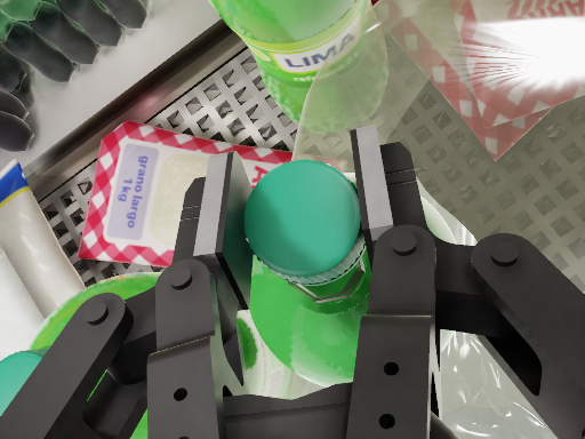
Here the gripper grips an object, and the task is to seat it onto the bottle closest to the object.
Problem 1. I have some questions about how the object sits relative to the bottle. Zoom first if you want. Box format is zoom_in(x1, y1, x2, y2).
zoom_in(230, 120, 410, 300)
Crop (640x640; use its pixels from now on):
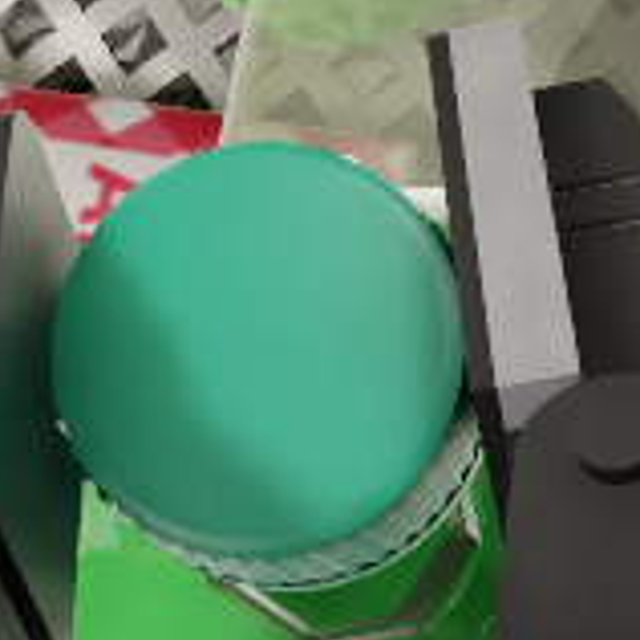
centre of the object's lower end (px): [292, 386]
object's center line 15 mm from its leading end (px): [256, 347]
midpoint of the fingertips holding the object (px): [252, 219]
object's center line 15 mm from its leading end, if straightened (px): [255, 354]
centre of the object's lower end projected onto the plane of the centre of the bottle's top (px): [352, 437]
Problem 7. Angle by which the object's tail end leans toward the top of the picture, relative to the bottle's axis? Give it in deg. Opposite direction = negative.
2
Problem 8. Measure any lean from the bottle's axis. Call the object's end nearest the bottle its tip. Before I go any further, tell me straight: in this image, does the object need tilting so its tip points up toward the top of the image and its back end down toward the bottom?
Yes
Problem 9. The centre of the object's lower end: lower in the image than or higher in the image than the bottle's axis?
higher
